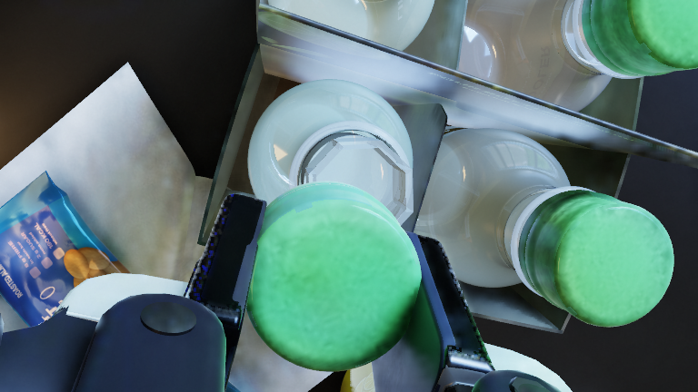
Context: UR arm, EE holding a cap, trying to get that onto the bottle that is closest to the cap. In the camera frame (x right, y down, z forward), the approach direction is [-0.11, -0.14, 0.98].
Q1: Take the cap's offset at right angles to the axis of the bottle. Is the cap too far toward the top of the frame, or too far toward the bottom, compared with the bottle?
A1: Too far toward the bottom
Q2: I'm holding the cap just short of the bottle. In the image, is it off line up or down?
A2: down
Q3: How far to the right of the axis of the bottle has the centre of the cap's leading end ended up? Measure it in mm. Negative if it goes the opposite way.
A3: -7.9
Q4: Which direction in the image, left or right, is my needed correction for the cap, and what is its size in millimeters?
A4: Right, 7.9 mm
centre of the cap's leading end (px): [325, 258]
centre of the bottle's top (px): [361, 193]
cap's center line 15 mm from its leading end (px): [333, 283]
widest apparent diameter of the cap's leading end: 157 px
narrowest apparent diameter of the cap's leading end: 151 px
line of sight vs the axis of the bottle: 11°
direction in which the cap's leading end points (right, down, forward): [-0.11, -0.14, 0.98]
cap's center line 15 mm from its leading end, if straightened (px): [333, 283]
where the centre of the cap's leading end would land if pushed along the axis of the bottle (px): [319, 241]
